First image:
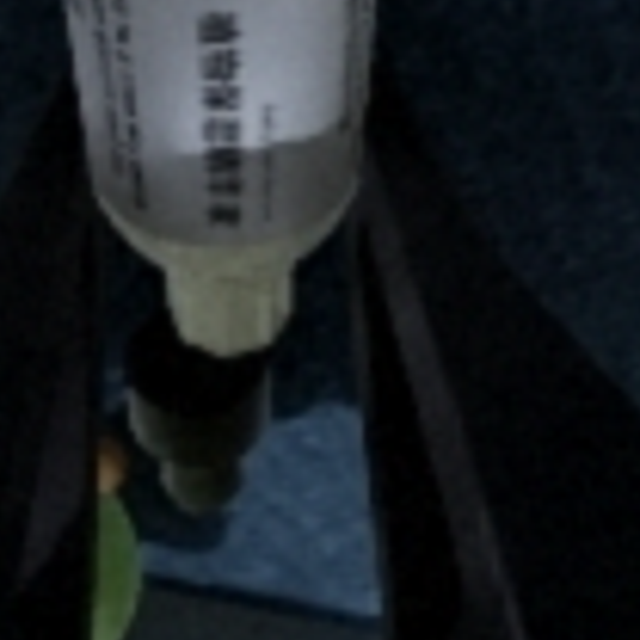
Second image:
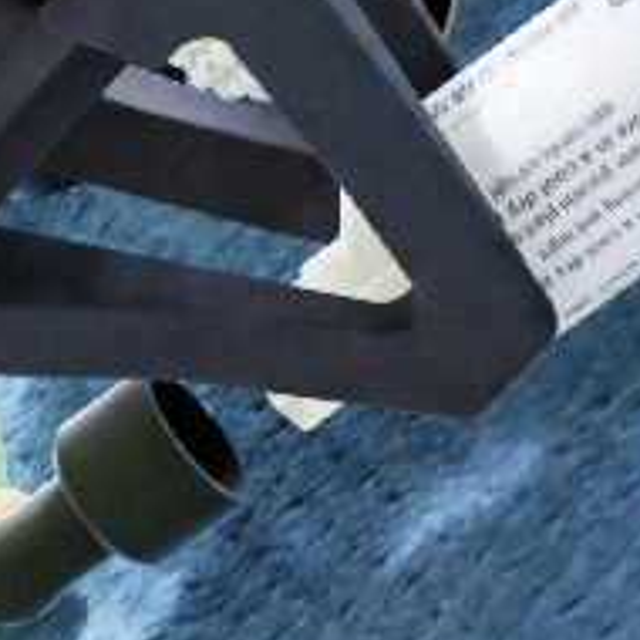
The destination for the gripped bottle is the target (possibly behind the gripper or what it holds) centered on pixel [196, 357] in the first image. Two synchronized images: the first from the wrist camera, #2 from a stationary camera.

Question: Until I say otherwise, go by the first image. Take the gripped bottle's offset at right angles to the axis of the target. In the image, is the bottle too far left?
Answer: No
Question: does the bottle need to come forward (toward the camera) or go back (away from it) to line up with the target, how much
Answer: back, 2.5 mm
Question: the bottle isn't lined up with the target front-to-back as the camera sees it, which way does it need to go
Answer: back, away from the camera
